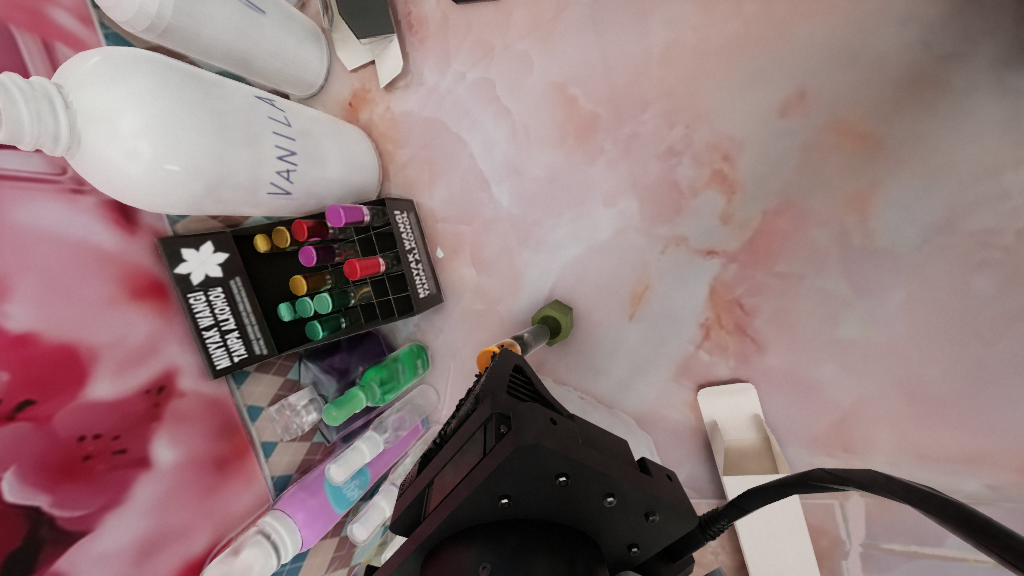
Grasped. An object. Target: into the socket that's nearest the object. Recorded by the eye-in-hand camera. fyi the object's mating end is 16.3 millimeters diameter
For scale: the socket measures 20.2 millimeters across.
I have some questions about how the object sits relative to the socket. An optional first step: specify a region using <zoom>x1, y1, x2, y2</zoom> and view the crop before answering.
<zoom>490, 300, 590, 400</zoom>
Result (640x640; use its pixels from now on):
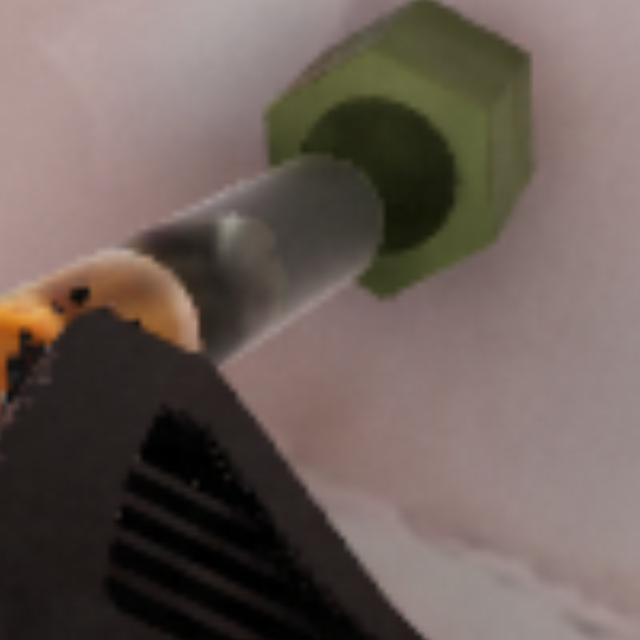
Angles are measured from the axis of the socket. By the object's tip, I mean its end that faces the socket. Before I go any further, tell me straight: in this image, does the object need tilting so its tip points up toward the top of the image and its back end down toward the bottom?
Yes
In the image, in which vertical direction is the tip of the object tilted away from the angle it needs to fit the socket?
Down
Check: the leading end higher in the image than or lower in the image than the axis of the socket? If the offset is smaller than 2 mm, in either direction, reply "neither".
Lower
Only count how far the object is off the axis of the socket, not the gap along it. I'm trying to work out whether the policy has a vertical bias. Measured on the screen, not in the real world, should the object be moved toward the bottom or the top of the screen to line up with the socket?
Top
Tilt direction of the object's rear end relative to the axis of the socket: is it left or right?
Left
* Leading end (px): [324, 217]
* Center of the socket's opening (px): [376, 176]
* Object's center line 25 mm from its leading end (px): [251, 258]
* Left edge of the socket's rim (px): [297, 167]
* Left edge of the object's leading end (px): [263, 209]
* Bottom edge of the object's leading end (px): [320, 281]
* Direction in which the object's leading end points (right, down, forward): [0.41, -0.06, 0.91]
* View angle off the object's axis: 22 deg
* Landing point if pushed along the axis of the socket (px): [332, 207]
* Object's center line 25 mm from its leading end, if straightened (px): [268, 286]
